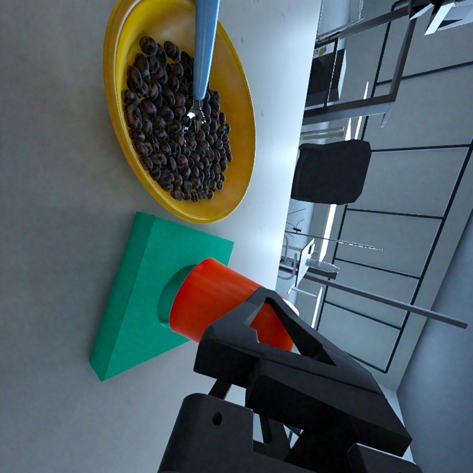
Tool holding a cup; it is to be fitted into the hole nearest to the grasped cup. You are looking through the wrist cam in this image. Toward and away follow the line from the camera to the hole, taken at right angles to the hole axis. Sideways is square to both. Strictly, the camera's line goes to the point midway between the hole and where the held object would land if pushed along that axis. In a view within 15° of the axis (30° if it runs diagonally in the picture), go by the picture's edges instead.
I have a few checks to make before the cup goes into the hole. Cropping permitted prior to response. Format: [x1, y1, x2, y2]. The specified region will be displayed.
[100, 140, 360, 400]
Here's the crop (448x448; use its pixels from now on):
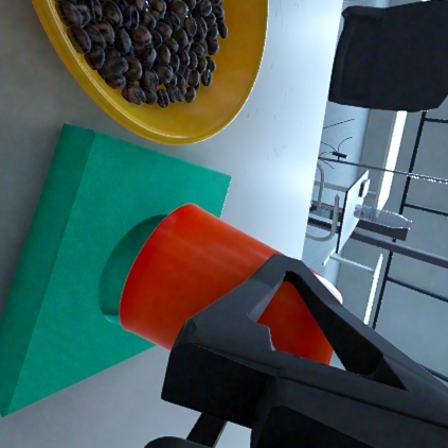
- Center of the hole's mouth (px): (150, 268)
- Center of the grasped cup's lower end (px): (166, 263)
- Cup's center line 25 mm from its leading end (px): (206, 284)
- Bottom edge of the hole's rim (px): (116, 324)
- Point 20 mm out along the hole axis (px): (172, 280)
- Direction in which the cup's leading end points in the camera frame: [-0.89, -0.33, 0.30]
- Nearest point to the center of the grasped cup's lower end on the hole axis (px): (180, 285)

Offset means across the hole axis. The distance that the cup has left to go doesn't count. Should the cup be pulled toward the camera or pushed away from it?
pushed

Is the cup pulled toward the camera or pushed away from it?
pulled

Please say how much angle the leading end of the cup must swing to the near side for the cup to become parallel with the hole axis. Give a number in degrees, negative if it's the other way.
-15

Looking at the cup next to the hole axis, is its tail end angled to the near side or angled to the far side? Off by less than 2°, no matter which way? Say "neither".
Far side
